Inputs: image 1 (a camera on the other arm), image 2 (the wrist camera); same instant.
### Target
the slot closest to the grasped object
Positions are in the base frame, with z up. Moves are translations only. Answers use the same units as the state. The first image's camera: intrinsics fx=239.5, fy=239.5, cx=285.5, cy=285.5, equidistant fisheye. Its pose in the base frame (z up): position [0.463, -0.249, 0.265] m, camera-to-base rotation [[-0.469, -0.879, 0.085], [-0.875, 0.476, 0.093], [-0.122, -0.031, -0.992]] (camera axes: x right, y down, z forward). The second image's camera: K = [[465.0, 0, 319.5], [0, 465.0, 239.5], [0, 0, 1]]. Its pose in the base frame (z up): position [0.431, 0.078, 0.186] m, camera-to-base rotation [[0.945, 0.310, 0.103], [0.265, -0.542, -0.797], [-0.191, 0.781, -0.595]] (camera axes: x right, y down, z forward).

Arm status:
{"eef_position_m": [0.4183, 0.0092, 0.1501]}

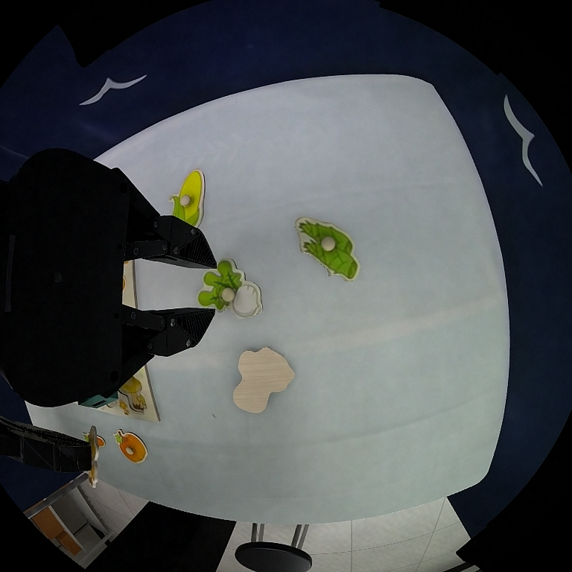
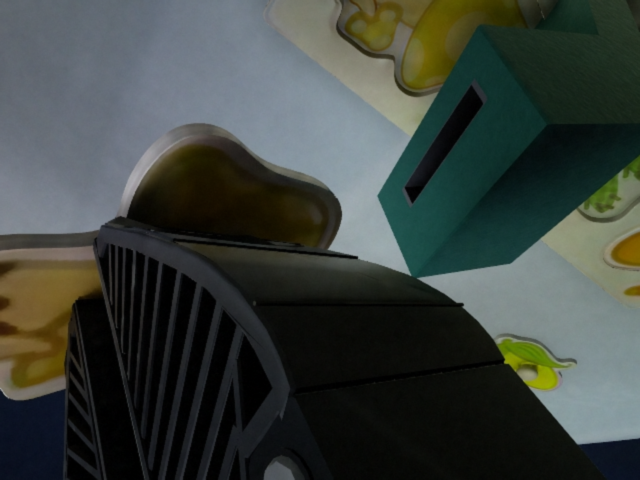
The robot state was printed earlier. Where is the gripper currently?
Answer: [0.4183, 0.0092, 0.1501]

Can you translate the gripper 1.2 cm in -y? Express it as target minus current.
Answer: [0.0000, -0.0120, 0.0000]
